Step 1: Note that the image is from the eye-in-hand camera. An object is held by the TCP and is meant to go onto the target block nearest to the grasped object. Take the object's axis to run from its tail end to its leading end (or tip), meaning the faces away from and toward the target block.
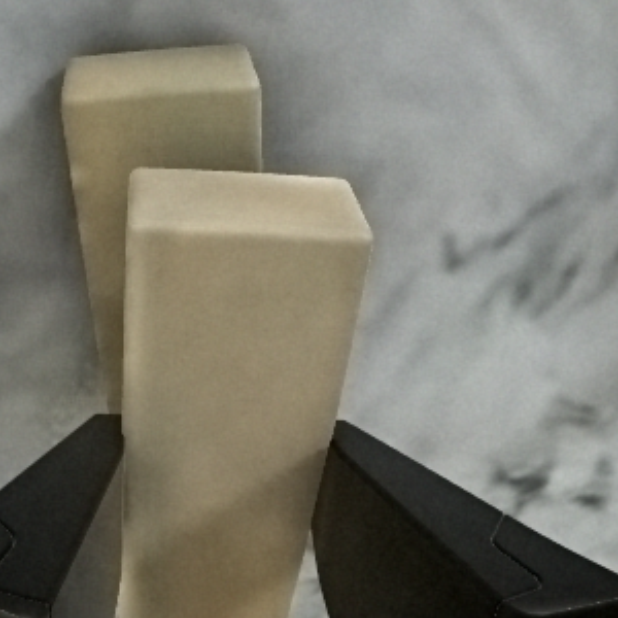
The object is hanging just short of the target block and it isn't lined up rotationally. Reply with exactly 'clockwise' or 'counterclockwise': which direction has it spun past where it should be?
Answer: clockwise

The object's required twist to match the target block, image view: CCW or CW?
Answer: CCW

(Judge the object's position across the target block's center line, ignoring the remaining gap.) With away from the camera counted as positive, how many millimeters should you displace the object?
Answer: -6.6 mm

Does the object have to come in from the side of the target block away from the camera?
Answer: Yes

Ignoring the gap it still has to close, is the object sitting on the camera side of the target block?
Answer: No

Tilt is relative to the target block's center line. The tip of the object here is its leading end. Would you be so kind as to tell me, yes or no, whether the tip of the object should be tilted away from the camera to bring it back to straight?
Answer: No

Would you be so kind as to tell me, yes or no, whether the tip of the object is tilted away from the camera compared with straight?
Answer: Yes

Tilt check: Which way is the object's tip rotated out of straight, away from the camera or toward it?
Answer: The tip is rotated 4° away from the camera.

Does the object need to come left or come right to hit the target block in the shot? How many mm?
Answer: Left, 3.6 mm
